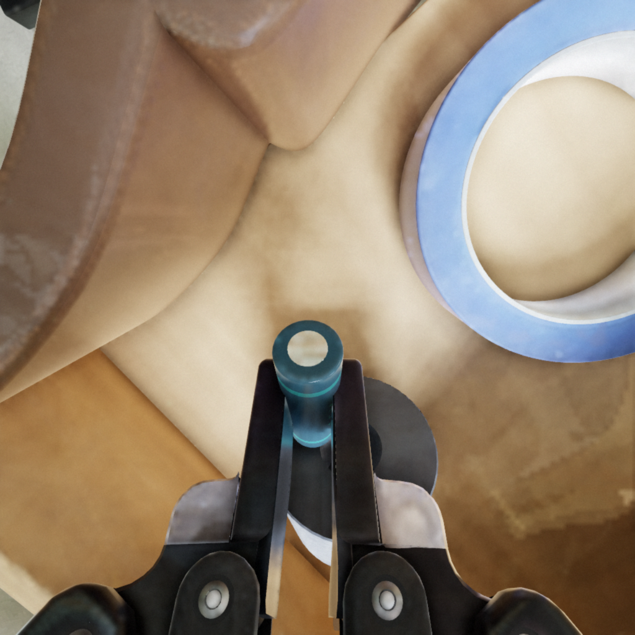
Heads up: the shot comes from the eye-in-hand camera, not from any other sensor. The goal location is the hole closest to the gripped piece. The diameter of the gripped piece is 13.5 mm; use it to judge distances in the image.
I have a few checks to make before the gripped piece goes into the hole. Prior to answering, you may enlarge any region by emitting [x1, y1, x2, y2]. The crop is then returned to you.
[200, 310, 460, 570]
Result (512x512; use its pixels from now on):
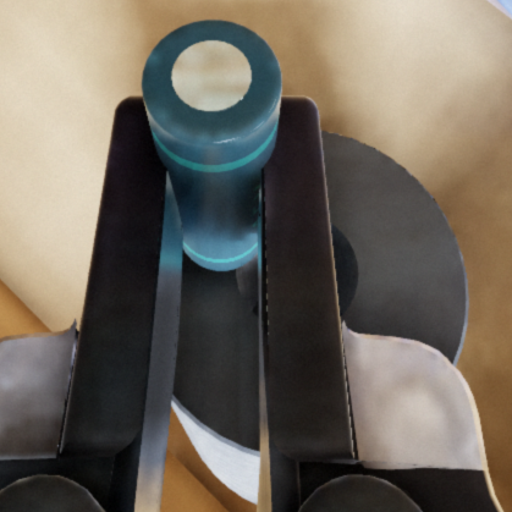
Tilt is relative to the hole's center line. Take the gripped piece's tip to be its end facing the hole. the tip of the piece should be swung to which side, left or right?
right
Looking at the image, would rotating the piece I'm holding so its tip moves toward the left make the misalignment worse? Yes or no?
Yes
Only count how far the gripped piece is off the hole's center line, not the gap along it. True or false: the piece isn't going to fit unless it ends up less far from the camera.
True
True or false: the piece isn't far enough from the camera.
False
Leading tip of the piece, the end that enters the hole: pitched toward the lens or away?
Away
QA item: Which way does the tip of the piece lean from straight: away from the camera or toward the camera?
The tip leans 8° away from the camera.
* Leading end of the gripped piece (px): (222,228)
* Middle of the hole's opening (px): (296,269)
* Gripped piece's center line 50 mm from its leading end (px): (211,76)
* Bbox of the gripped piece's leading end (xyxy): [179, 186, 265, 273]
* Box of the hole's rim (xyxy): [236, 212, 358, 332]
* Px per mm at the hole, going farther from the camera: 6.6
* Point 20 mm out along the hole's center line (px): (296,208)
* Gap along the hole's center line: 1.5 mm
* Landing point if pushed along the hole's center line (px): (222,232)
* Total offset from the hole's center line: 12.7 mm
